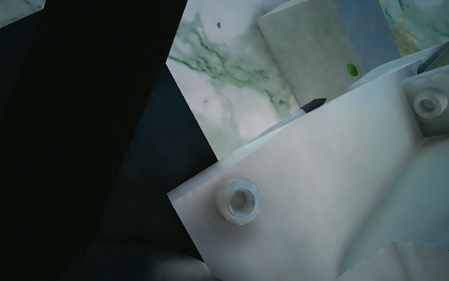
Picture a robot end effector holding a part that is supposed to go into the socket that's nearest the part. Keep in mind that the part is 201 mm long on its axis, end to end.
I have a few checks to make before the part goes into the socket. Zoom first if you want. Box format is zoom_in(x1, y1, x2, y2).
zoom_in(270, 20, 390, 140)
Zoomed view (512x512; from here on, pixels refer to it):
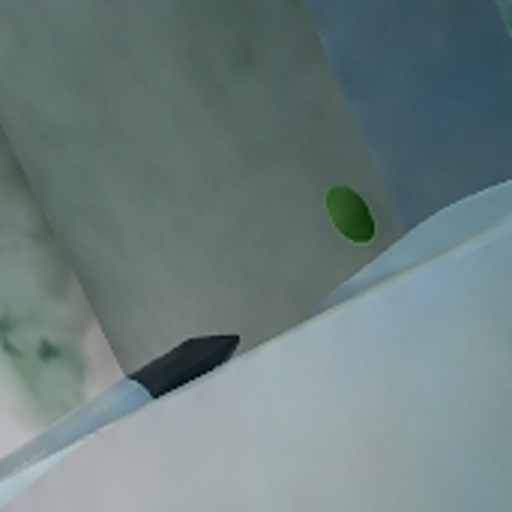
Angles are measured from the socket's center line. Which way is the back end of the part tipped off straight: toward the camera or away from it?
The back end is tipped toward the camera.
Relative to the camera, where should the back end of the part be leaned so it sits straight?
Away from the camera
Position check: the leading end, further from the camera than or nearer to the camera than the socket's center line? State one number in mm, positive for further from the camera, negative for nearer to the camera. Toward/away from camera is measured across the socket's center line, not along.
-1
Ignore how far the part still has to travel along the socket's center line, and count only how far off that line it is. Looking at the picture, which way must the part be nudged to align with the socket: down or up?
Up
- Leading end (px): (236, 338)
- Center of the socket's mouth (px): (350, 214)
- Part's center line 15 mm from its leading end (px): (136, 405)
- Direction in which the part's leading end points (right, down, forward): [0.76, -0.48, 0.43]
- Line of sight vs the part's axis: 51°
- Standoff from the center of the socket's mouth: 20 mm
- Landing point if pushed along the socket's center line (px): (374, 244)
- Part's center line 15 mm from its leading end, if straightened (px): (125, 413)
